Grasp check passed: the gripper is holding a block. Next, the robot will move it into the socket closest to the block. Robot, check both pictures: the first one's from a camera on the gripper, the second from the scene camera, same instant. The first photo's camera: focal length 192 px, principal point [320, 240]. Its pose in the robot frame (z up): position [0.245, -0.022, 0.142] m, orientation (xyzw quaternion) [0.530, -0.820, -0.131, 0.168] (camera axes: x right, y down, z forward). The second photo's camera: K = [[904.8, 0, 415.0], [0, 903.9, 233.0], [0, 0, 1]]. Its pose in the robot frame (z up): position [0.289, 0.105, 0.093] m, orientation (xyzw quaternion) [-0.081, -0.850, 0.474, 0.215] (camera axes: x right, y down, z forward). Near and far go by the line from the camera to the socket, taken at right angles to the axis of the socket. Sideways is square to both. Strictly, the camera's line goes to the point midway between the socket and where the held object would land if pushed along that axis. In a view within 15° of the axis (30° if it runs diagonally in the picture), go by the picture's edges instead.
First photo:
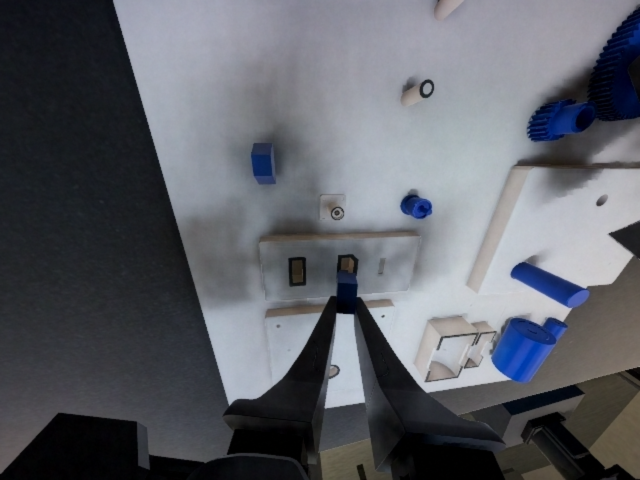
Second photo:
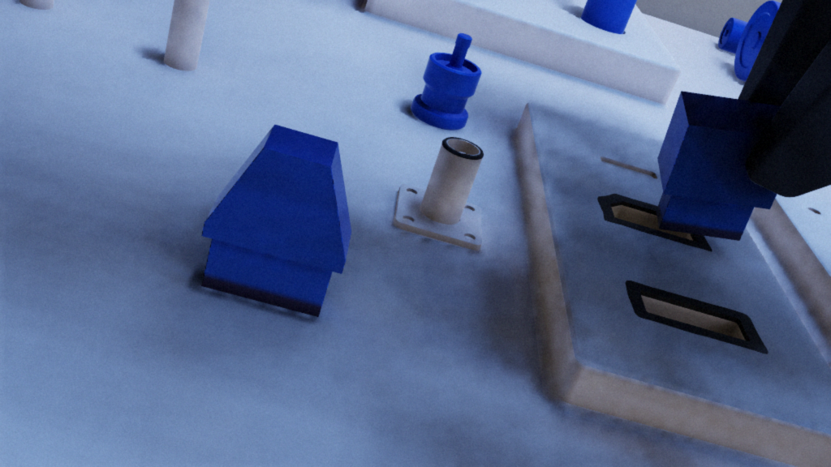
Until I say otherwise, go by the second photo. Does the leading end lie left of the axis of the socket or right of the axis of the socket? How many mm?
right, 9 mm

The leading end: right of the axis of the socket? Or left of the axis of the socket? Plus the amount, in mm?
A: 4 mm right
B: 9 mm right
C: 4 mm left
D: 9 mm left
B

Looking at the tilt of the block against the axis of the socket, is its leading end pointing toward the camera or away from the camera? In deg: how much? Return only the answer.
away, 15°

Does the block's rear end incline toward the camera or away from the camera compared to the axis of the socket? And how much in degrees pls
toward, 15°

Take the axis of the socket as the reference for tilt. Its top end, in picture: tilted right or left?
left

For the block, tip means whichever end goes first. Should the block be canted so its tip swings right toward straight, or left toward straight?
Left
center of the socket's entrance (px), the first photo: [347, 268]
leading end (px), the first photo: [344, 280]
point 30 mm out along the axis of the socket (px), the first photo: [360, 294]
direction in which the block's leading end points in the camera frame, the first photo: [0.08, -0.23, 0.97]
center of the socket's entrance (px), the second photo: [651, 218]
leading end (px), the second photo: [696, 222]
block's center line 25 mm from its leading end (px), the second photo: [736, 122]
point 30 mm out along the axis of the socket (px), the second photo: [714, 89]
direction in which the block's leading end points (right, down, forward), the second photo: [-0.10, 0.75, 0.65]
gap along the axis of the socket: 3 mm
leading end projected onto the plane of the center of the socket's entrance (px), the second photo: [690, 234]
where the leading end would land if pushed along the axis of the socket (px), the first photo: [343, 278]
